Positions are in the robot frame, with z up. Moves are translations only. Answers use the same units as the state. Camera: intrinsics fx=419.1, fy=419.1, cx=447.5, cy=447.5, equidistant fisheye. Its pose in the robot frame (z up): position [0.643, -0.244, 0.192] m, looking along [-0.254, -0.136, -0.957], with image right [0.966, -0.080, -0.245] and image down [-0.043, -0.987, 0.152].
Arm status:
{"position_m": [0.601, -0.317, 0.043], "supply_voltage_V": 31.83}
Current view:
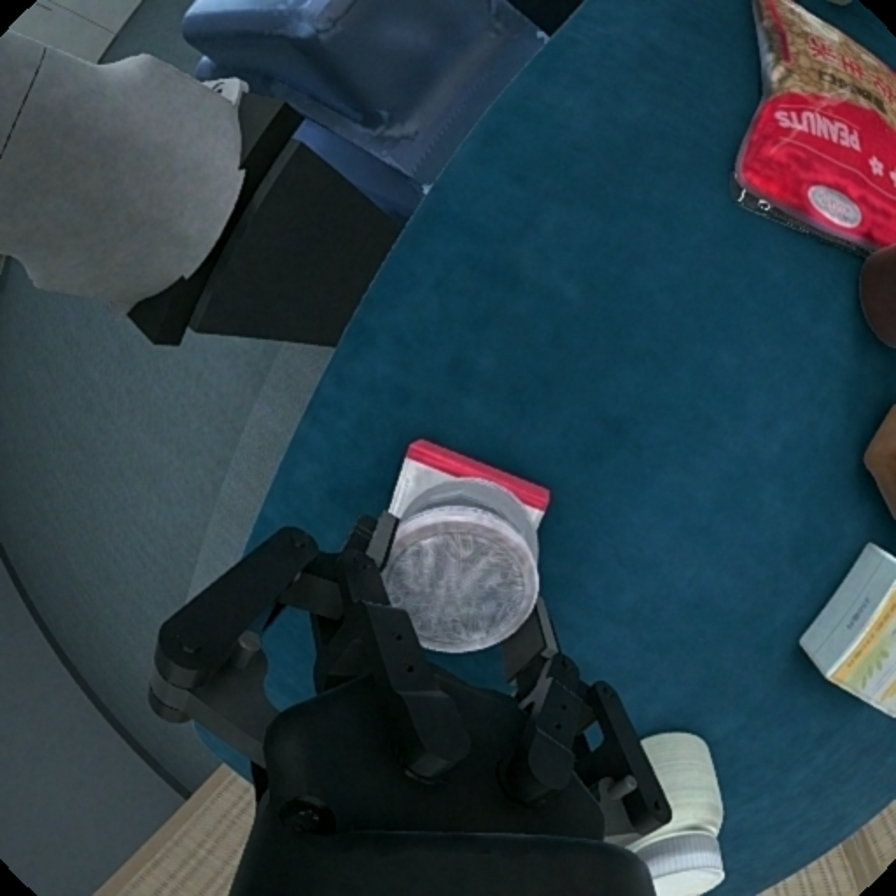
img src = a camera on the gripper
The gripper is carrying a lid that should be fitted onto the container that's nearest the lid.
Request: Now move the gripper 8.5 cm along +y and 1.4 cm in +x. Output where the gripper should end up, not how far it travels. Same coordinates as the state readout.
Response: [0.615, -0.232, 0.043]

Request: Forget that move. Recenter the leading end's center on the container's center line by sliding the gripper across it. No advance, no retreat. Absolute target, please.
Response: [0.601, -0.313, 0.043]
